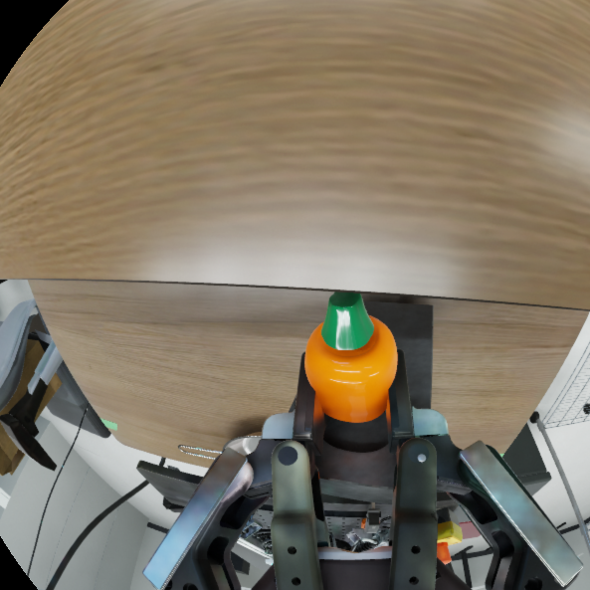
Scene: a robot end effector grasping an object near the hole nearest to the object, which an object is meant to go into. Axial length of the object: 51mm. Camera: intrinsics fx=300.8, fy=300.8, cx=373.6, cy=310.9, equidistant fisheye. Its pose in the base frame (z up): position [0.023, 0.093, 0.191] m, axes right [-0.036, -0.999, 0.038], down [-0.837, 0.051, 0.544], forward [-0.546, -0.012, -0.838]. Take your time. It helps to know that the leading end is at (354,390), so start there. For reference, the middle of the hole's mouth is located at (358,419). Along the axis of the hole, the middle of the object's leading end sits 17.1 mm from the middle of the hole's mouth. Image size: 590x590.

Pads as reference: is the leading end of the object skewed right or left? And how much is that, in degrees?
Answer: 0°

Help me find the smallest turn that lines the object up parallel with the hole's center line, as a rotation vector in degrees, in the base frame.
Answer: [0, 12, 1]

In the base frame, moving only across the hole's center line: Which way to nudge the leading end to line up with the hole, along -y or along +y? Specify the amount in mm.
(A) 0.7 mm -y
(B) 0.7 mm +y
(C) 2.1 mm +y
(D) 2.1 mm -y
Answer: A

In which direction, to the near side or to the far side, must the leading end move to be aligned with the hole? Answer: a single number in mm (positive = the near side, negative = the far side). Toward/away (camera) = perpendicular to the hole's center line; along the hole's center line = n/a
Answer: 2.8

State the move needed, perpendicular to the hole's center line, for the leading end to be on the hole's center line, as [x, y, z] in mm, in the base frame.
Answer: [0.0, -0.7, 2.8]

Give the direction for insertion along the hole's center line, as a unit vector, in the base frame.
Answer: [-1.00, 0.00, 0.00]

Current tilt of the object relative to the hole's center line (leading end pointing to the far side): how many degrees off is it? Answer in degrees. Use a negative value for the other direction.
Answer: 12

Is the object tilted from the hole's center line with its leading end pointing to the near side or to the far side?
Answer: far side

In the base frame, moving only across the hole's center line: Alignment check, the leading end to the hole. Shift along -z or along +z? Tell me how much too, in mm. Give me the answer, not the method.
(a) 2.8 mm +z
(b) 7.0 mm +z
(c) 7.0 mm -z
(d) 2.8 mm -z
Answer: a

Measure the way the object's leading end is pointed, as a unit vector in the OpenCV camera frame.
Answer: [0.01, 0.71, 0.70]

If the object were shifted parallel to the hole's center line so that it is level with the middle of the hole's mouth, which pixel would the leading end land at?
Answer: (357,415)

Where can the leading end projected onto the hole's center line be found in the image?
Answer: (355,395)

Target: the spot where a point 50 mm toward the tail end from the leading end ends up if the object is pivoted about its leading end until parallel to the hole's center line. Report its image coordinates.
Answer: (342,284)
